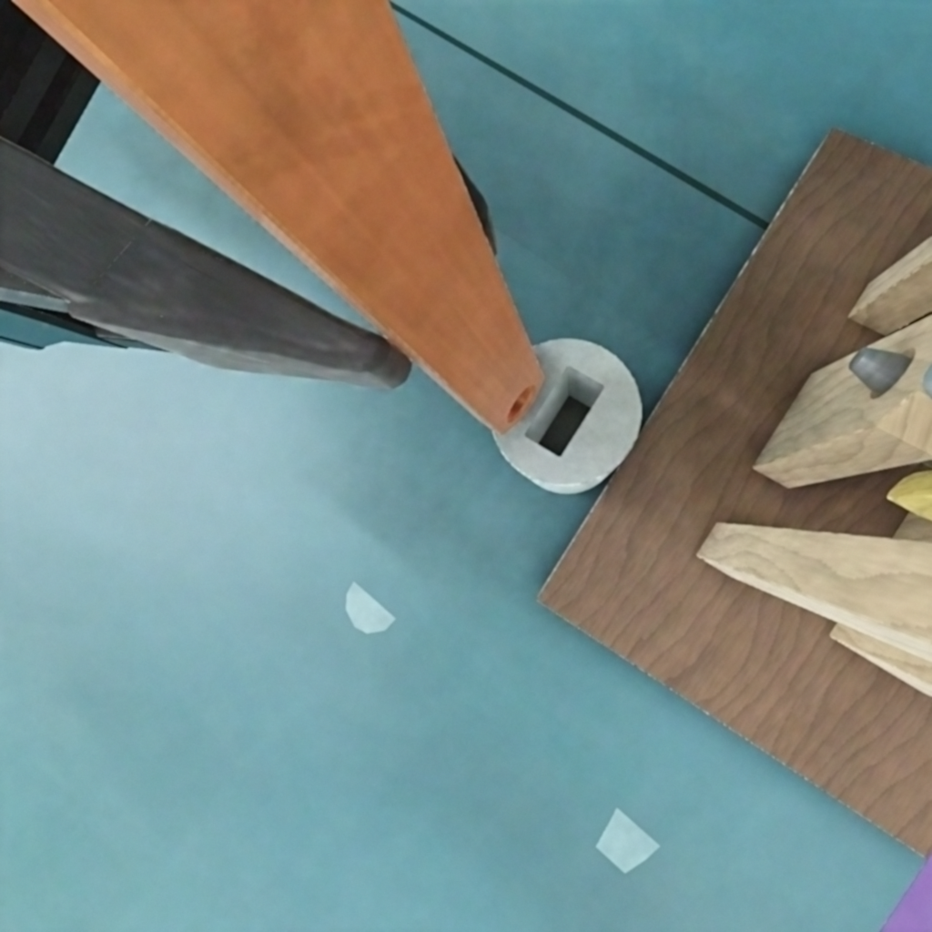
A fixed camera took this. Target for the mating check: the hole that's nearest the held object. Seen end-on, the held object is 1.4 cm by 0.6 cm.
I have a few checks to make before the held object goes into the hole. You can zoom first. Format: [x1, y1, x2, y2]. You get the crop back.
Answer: [330, 270, 640, 580]
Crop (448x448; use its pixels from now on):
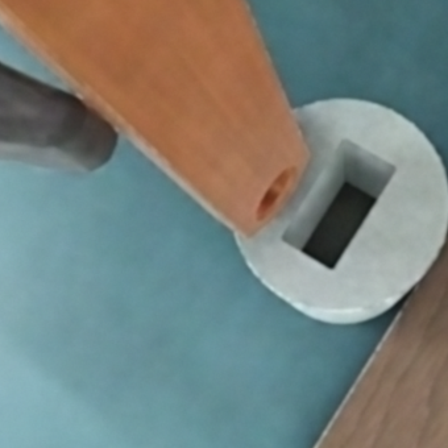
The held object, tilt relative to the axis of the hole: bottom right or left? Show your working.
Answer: Bottom at (266, 193)
50 mm back along its center line: (161, 45)
If it were straight, that would be at (202, 74)
The difference has a component of 40.8 px left
At about 12.5 px/mm, that's 40.8 / 12.5 = 3.3 mm
Its rear end leans asin(3.3 / 50) = 4° that way, so its bottom points right
Final answer: Right
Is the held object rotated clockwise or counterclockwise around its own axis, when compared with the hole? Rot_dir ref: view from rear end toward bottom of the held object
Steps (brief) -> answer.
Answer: Across its bottom, its midline runs from (247, 218) to (285, 167)
Matched to the hole, that would run from (249, 220) to (283, 166)
So it's rolled about 4° clockwise
Final answer: Clockwise
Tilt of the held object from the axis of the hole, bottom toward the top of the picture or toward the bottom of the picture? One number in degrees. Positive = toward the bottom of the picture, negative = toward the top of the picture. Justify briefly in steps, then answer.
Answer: Bottom at (266, 193)
50 mm back along its center line: (161, 45)
If it were straight, that would be at (202, 74)
The difference has a component of 32.3 px toward the top of the picture
At about 12.43 px/mm, that's 32.3 / 12.43 = 2.6 mm
Its rear end leans asin(2.6 / 50) = 3° that way, so its bottom points toward the bottom of the picture
Final answer: 3
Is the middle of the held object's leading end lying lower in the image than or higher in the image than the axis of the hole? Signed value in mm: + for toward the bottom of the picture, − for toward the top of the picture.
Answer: -1.8
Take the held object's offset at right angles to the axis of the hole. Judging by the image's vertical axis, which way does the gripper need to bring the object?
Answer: Down
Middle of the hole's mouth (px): (338, 203)
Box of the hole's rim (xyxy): [279, 136, 398, 271]
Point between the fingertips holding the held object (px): (144, 29)
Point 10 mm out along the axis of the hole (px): (337, 190)
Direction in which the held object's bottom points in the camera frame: [0.25, 0.13, 0.96]
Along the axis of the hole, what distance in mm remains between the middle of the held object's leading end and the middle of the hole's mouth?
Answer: Can't tell exactly when looking along the axis: probably 0 to 8 mm. A side view would help.
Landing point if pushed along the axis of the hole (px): (267, 193)
